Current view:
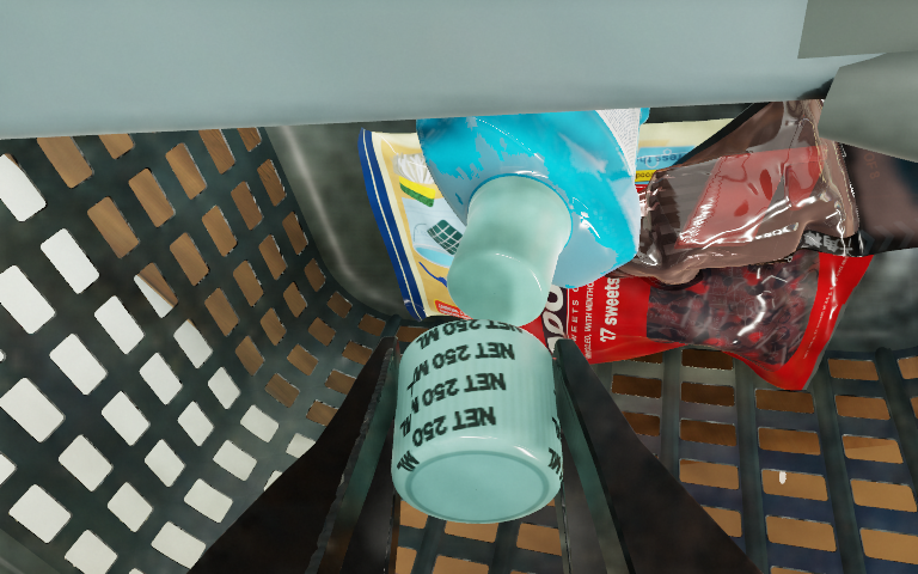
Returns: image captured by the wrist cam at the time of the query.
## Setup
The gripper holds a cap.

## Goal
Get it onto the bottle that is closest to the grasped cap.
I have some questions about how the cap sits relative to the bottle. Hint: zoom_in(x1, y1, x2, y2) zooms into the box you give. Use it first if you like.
zoom_in(280, 154, 700, 574)
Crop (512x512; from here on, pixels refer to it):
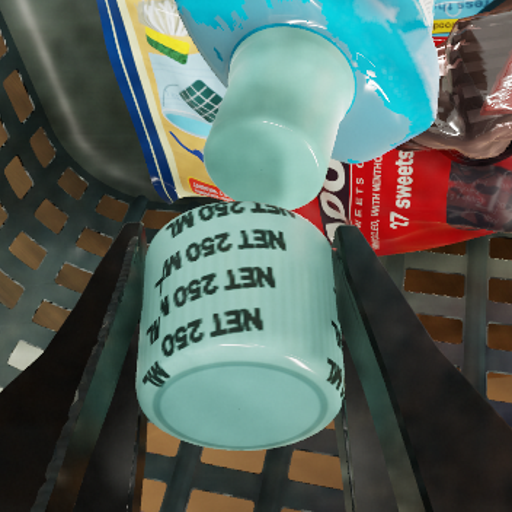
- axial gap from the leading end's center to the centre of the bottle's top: 19 mm
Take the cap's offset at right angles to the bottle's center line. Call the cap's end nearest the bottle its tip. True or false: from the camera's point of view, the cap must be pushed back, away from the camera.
False
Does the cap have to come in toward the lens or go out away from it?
in
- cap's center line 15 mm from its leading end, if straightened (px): x=217, y=330
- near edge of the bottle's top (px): x=276, y=124
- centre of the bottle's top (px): x=261, y=170
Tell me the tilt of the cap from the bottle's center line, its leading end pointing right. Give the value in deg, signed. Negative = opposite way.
-14
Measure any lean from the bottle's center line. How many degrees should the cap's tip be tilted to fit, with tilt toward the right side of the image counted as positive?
14°
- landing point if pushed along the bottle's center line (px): x=262, y=188
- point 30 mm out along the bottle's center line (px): x=221, y=292
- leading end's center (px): x=239, y=260
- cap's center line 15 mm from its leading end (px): x=239, y=332
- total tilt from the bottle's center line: 14 degrees
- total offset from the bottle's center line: 5 mm
